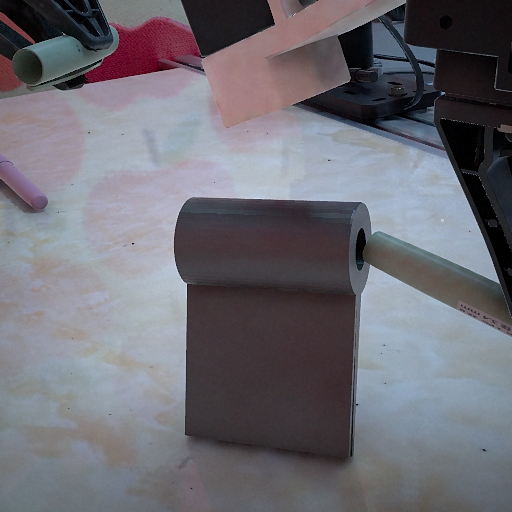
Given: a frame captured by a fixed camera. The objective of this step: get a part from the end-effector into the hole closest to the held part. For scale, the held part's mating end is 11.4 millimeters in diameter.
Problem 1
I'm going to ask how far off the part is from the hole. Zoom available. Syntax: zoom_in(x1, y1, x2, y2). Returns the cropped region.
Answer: zoom_in(310, 140, 510, 340)
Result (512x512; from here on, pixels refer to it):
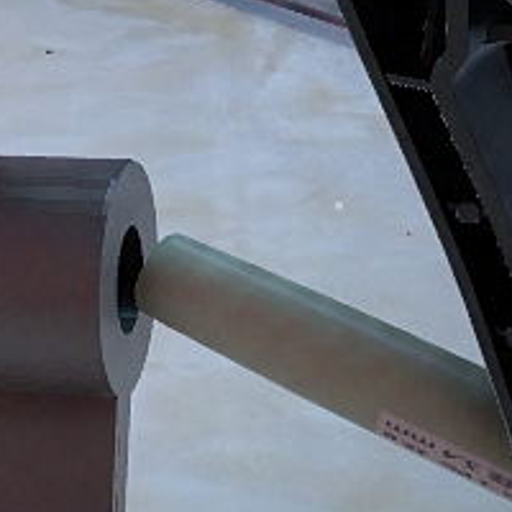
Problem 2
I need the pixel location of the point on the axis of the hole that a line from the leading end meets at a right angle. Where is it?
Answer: (153, 281)
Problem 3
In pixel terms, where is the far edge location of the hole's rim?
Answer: (143, 280)
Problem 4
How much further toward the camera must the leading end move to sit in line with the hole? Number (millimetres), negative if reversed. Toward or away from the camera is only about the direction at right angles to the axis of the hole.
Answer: -1.5
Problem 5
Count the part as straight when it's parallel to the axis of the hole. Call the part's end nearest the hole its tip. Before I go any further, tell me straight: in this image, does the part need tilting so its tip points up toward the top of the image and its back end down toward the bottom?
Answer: No
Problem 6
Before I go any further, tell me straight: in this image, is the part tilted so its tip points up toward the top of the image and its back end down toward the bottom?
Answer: Yes
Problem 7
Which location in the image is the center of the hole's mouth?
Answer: (130, 279)
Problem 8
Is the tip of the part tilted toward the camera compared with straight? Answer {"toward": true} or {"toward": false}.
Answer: {"toward": false}
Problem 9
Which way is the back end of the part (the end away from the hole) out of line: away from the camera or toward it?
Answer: Toward it
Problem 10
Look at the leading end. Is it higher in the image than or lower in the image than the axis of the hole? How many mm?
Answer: higher, 1.4 mm
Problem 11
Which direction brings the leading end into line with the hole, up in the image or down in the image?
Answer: down
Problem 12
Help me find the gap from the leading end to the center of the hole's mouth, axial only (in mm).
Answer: 2.7 mm
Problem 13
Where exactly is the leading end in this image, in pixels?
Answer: (150, 268)
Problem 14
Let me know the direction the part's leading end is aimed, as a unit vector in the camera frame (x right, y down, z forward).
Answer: [-0.82, -0.42, 0.38]
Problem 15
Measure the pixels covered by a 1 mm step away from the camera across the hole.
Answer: 2.2
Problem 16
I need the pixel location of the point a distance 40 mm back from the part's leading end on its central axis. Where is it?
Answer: (484, 428)
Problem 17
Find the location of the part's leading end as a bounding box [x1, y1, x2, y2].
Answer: [128, 228, 172, 307]
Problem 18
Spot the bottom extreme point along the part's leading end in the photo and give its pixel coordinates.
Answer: (133, 307)
